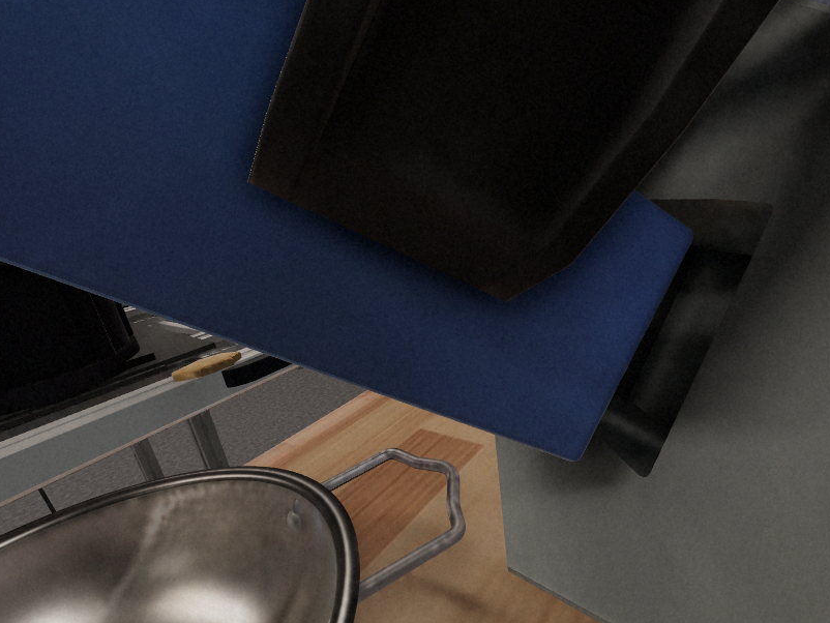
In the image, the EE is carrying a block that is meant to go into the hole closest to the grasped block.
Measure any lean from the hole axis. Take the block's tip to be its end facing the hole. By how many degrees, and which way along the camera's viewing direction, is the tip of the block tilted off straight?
3° toward the camera
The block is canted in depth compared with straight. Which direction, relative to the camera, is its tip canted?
Toward the camera
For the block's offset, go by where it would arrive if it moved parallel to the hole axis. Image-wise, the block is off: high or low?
Low
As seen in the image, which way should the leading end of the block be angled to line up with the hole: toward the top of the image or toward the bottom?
top
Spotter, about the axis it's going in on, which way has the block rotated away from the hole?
Counterclockwise
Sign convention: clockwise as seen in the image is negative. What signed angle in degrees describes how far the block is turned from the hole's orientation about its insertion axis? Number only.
2
